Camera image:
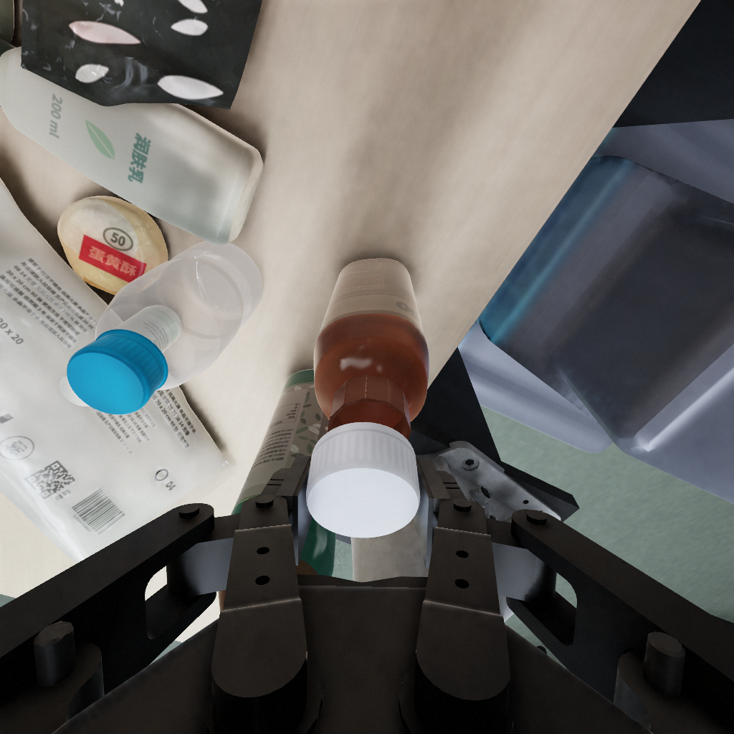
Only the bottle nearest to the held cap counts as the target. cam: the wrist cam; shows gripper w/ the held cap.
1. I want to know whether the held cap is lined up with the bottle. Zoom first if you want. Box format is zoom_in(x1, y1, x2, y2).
zoom_in(240, 340, 430, 530)
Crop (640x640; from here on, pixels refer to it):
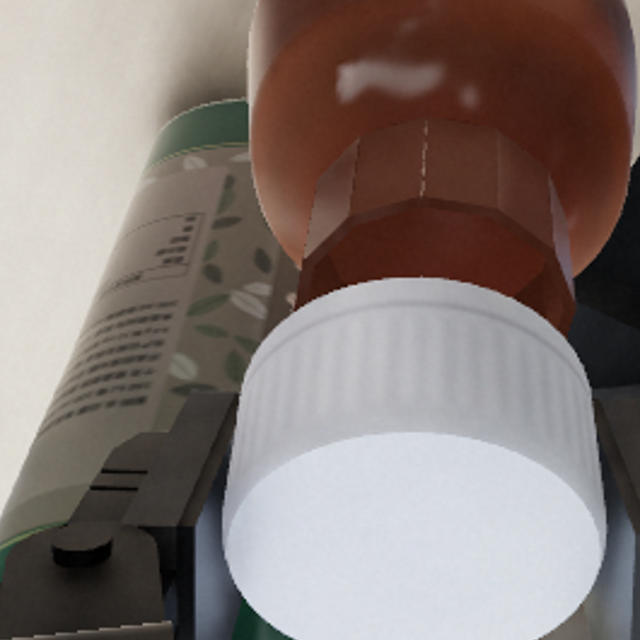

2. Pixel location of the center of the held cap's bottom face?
x=416, y=399

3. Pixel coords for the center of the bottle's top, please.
x=433, y=313

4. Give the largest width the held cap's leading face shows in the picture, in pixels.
345

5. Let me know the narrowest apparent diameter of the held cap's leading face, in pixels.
240

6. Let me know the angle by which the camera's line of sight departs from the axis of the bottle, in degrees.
39

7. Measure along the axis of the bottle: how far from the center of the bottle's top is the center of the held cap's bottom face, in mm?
10.3 mm

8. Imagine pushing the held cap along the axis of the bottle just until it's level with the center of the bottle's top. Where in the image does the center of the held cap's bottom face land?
x=419, y=338

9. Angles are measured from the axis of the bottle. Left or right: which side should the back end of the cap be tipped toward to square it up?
Left

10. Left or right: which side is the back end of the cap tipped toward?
Right

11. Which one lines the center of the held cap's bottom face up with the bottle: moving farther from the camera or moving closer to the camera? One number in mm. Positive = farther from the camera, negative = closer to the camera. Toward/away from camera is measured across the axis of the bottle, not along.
-3.9

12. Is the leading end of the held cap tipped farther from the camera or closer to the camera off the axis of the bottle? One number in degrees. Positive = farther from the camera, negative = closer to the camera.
-4

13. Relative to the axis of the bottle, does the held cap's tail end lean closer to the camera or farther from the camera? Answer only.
farther
